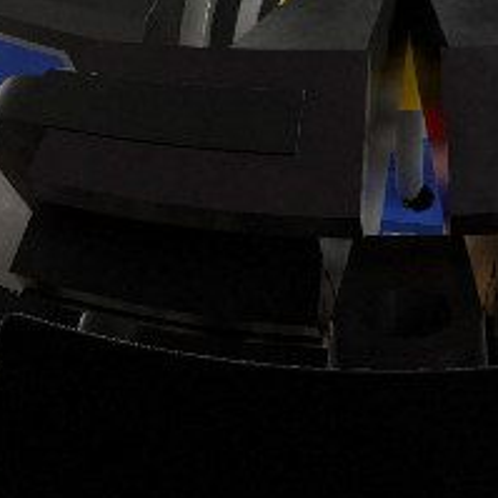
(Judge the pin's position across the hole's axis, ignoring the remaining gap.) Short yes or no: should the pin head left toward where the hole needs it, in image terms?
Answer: No
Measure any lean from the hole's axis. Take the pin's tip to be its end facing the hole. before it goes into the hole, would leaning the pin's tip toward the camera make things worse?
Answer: yes
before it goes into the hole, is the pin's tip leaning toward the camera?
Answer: yes
